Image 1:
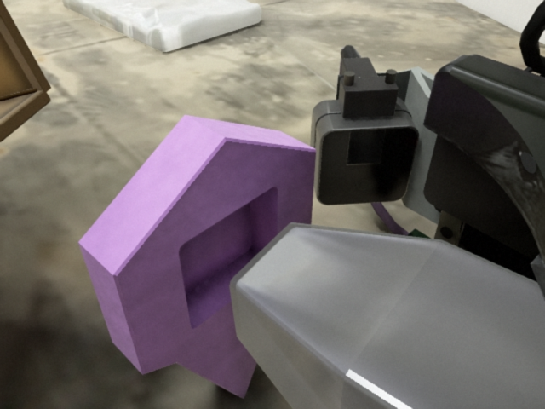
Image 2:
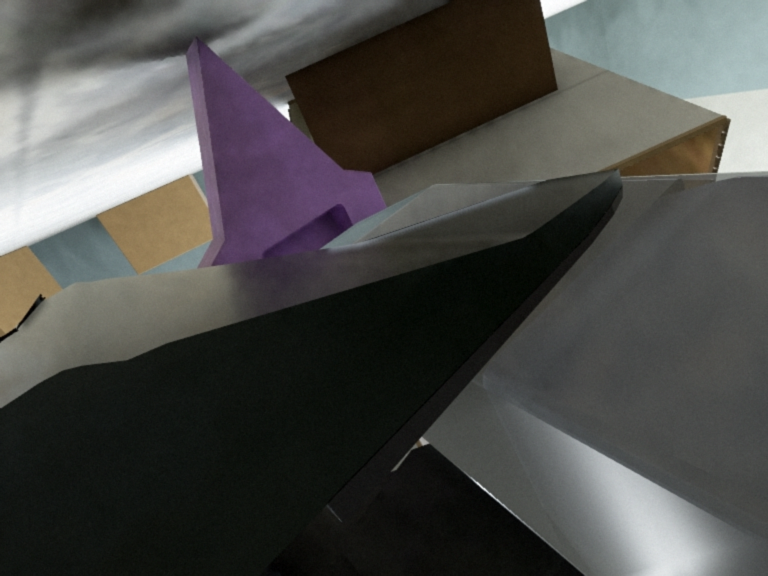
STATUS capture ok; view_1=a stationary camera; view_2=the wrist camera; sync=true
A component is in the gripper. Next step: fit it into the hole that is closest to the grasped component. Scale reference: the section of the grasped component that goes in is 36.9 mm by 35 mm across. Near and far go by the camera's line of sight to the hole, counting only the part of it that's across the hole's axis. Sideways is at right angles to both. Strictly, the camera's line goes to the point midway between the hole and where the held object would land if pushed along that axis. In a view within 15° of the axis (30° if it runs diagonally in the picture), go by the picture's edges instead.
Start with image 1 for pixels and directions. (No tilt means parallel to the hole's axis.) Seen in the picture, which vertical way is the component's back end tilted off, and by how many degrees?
Up, 6°
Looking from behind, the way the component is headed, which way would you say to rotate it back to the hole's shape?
Clockwise.
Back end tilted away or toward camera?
away
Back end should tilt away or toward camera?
toward
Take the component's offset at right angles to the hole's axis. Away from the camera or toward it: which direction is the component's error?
Toward the camera.
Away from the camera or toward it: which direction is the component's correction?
Away from the camera.
